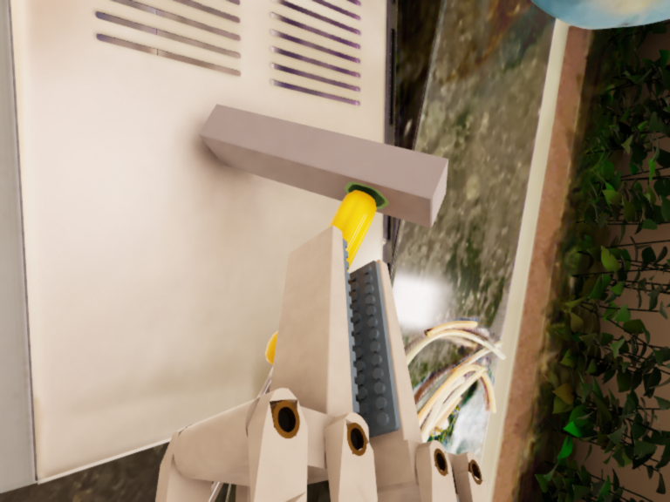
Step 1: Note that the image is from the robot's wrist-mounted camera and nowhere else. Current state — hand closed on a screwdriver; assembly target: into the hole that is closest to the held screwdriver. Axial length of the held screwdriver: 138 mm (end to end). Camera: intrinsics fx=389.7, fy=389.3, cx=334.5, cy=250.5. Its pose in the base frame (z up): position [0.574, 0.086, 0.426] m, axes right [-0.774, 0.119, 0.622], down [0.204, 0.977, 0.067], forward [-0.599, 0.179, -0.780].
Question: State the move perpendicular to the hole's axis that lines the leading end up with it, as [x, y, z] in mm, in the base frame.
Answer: [-0.4, 0.3, 0.2]
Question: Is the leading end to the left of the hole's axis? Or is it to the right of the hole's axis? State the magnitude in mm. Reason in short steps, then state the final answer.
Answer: Leading end at [364, 196], hole at [366, 195]
Gap along the axis ≈ 0.4 mm
Pushed straight in, it lands at [365, 195]
Its miss has a component of 1.5 px left
Scale that way ≈ 2.76 px/mm
Offset = 1.5 / 2.76 = 0.5 mm
Answer: 0.5 mm left
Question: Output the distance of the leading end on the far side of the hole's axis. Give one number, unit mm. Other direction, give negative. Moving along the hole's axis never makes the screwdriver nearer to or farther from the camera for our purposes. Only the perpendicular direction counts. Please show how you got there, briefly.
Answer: Leading end at [364, 196], hole at [366, 195]
Gap along the axis ≈ 0.4 mm
Pushed straight in, it lands at [365, 195]
Its miss has a component of 0.2 px to the near side
Scale that way ≈ 1.12 px/mm
Offset = 0.2 / 1.12 = 0.2 mm
Answer: -0.2
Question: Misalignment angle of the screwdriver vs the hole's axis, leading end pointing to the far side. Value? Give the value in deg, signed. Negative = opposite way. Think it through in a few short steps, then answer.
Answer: If it were straight, the screwdriver would be seen about 66° from end-on
It's seen about 70° from end-on
Its rear end leans 70 - 66 = 4° to the far side, so its leading end points to the near side
Answer: -4
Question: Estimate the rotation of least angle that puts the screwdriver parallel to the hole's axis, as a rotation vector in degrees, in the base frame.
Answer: [3, -3, 0]
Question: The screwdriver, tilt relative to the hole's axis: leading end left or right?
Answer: right
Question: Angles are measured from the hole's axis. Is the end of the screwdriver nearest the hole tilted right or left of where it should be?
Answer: right
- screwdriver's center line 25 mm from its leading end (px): [333, 256]
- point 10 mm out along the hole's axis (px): [355, 219]
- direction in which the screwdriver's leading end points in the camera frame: [0.45, -0.87, 0.19]
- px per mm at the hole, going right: 2.8
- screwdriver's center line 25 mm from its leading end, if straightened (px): [336, 256]
